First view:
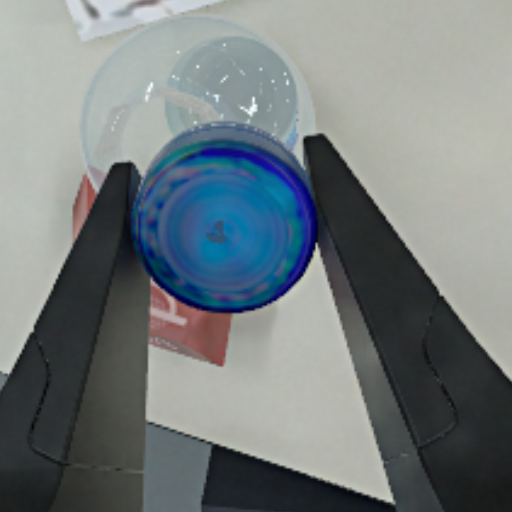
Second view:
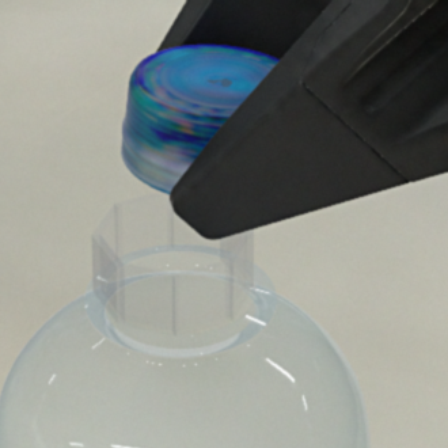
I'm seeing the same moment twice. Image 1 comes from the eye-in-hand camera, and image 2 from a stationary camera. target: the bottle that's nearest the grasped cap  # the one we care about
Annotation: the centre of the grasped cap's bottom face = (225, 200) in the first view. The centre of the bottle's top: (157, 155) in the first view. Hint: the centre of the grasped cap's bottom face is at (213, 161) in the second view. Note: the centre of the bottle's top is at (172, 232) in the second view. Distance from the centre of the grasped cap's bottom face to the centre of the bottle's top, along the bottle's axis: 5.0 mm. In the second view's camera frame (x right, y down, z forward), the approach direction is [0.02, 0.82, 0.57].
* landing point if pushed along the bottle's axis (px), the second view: (213, 185)

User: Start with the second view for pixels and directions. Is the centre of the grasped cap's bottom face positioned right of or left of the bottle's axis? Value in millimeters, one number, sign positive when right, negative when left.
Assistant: 7.0

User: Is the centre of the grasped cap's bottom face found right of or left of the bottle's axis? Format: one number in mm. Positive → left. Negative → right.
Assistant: -7.0

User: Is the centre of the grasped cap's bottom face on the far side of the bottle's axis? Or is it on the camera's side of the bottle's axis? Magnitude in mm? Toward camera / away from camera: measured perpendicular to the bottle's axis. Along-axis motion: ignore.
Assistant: far side, 14.9 mm

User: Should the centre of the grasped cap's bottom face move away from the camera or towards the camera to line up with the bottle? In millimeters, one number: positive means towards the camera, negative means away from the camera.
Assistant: 14.9

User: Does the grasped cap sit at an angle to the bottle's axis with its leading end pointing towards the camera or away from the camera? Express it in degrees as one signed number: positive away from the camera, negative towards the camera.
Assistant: -5

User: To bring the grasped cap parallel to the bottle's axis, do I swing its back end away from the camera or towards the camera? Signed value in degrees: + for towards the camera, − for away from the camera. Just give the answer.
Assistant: 5

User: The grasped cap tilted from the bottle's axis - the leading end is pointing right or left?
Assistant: left
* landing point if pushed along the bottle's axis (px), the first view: (227, 194)
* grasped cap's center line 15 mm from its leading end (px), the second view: (221, 83)
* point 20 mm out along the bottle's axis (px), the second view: (172, 132)
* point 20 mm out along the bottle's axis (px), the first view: (130, 177)
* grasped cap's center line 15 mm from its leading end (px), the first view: (222, 232)

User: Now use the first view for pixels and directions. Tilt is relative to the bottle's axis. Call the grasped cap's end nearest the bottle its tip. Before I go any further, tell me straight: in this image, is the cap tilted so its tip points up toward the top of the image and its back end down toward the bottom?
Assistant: Yes
